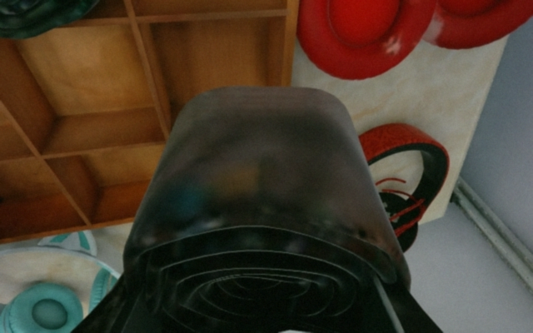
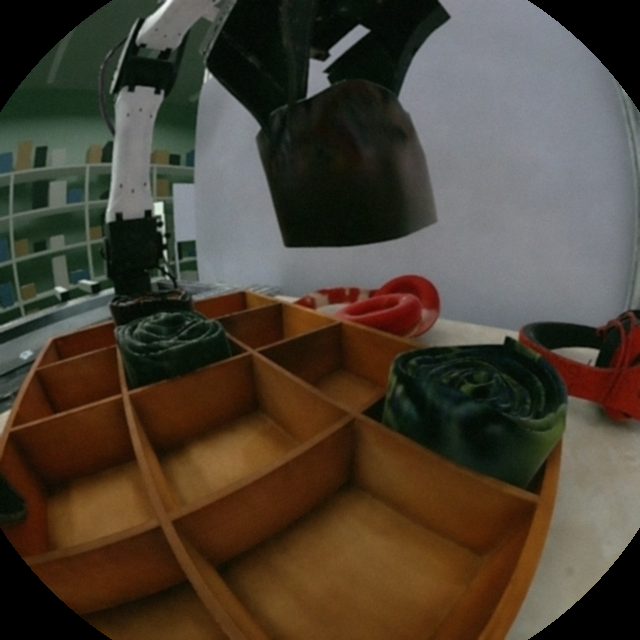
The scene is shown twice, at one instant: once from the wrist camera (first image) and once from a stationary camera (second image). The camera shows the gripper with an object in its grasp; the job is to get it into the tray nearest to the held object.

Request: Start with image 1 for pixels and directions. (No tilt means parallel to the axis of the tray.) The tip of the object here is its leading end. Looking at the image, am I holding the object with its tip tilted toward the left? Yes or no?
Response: No

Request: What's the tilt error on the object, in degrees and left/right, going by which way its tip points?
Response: 12° right

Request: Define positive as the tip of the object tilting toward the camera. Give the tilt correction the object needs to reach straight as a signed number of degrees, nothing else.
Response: 5

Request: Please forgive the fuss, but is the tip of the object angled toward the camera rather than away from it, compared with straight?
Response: No

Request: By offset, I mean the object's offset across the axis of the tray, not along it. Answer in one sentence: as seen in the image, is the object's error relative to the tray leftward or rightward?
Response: Its error is rightward.

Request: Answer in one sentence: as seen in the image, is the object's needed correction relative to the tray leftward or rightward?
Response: Its needed correction is leftward.

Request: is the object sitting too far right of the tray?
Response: yes

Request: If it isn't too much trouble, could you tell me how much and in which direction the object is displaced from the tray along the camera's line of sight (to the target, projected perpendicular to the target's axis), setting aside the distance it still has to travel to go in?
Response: 2 mm away from the camera

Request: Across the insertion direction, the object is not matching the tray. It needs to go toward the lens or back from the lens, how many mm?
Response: Toward the lens, 2 mm.
